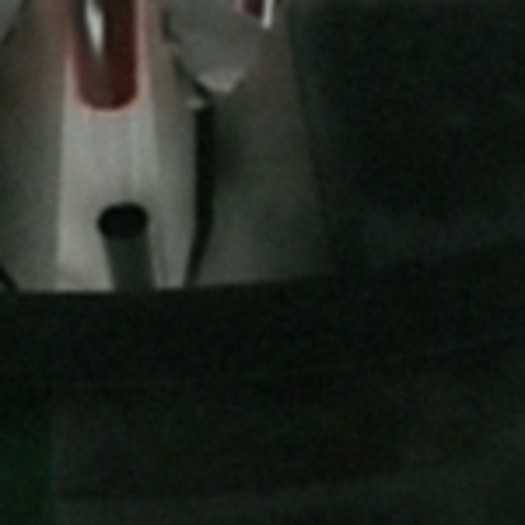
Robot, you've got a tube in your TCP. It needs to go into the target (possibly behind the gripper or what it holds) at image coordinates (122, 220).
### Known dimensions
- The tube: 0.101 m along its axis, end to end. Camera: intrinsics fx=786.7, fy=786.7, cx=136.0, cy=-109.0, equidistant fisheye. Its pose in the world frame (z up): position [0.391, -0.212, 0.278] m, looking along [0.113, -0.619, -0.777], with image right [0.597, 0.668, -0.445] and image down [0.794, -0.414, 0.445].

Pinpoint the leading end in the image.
[115, 188]

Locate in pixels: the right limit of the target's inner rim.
[145, 216]

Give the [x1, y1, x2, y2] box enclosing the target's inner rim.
[99, 203, 145, 238]

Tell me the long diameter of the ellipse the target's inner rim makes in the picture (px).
46 px

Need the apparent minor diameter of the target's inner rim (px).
35 px

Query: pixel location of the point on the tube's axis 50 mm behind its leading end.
[104, 40]

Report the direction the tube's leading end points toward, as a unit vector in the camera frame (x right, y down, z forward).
[0.02, 0.83, 0.56]

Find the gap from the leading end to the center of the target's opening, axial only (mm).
15.5 mm

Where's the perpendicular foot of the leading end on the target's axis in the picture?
[115, 180]

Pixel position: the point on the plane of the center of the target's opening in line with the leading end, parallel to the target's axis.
[123, 228]

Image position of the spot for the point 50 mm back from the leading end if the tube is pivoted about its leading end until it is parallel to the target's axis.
[85, 20]

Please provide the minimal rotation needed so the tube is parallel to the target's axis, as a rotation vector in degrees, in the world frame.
[-2, -4, 7]

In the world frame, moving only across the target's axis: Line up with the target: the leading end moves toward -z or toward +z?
-z

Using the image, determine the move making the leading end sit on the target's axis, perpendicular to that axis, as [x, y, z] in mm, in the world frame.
[-0.7, -1.0, -2.1]

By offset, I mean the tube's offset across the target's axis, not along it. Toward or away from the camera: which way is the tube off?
Toward the camera

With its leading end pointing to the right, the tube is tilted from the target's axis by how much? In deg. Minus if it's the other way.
-3

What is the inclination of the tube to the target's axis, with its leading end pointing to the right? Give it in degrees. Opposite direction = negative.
-3

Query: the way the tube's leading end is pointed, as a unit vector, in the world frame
[0.74, -0.67, -0.08]

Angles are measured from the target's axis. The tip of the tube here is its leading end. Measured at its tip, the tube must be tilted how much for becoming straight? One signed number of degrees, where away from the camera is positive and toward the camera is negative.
-8°

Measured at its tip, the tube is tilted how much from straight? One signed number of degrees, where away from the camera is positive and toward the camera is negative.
+8°

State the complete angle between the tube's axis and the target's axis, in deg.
8 degrees
